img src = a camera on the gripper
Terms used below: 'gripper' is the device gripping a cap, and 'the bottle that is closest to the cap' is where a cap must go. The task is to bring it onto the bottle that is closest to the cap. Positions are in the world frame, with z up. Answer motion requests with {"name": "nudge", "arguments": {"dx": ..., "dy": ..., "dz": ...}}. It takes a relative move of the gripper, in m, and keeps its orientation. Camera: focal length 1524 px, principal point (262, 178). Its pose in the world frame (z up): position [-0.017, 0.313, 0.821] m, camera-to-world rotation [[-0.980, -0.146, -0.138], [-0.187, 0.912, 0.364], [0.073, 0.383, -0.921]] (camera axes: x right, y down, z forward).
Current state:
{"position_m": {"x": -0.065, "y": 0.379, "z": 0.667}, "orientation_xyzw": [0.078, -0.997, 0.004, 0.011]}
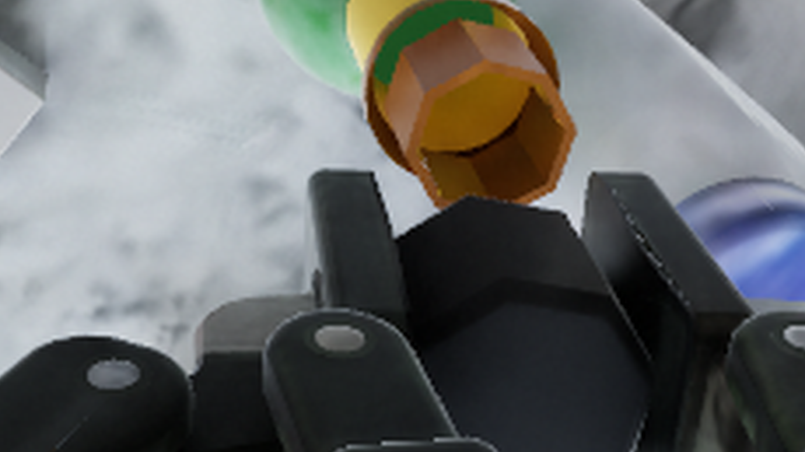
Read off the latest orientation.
[0.078, -0.997, 0.004, 0.011]
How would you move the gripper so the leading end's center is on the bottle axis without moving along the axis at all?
{"name": "nudge", "arguments": {"dx": -0.006, "dy": -0.007, "dz": 0.000}}
